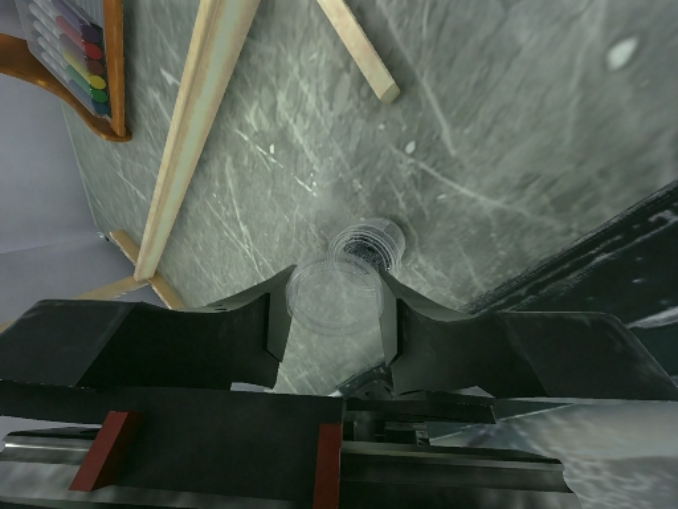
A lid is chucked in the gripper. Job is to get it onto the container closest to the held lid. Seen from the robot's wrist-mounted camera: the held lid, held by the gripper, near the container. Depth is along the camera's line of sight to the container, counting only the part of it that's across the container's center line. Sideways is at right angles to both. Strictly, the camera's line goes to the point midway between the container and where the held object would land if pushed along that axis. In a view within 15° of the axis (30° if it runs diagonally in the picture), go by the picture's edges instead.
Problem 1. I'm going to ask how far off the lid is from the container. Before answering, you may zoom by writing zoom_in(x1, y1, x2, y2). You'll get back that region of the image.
zoom_in(270, 210, 420, 360)
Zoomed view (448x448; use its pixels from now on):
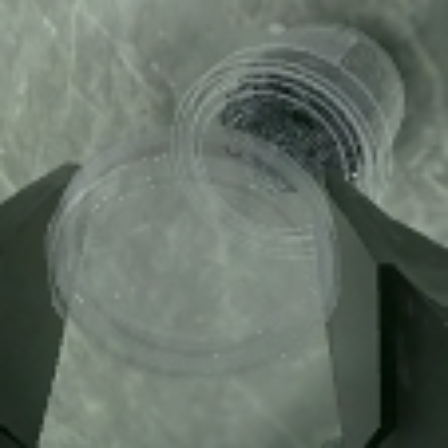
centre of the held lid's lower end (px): (194, 243)
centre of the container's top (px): (268, 165)
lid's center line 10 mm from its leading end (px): (191, 275)
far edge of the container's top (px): (223, 219)
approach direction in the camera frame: [0.43, -0.39, 0.81]
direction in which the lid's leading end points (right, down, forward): [0.05, -0.47, 0.88]
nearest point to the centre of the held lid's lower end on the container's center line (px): (203, 246)
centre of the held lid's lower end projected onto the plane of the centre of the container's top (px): (261, 163)

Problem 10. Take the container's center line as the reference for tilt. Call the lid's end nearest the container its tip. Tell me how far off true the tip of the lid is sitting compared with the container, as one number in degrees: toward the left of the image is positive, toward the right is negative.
21°

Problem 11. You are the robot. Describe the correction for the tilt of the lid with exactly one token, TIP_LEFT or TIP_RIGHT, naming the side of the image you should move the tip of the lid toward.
TIP_RIGHT
